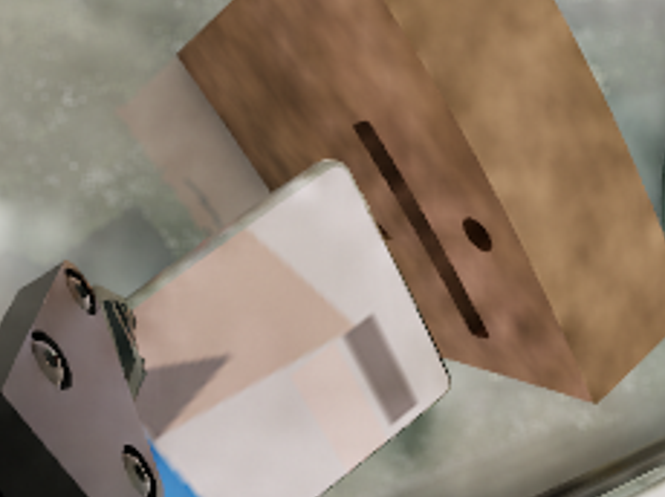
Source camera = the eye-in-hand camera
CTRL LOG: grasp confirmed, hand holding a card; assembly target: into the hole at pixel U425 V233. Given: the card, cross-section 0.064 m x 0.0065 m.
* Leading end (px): (398, 276)
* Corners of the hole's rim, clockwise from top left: (351, 124), (368, 119), (491, 339), (471, 335)
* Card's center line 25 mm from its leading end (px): (314, 340)
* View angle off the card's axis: 67 deg
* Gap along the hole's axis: 22 mm
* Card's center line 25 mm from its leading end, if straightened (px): (314, 341)
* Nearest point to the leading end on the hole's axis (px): (362, 281)
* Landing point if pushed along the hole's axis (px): (467, 223)

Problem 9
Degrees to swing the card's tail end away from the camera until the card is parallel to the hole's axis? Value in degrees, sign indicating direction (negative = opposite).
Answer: 0

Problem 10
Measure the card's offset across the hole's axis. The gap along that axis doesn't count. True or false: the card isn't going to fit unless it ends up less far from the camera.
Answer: False

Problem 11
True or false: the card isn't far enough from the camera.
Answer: True

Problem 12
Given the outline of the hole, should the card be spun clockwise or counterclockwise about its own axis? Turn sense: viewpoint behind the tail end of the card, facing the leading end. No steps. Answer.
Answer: Counterclockwise

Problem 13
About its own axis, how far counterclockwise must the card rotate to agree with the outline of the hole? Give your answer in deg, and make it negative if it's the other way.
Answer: 8
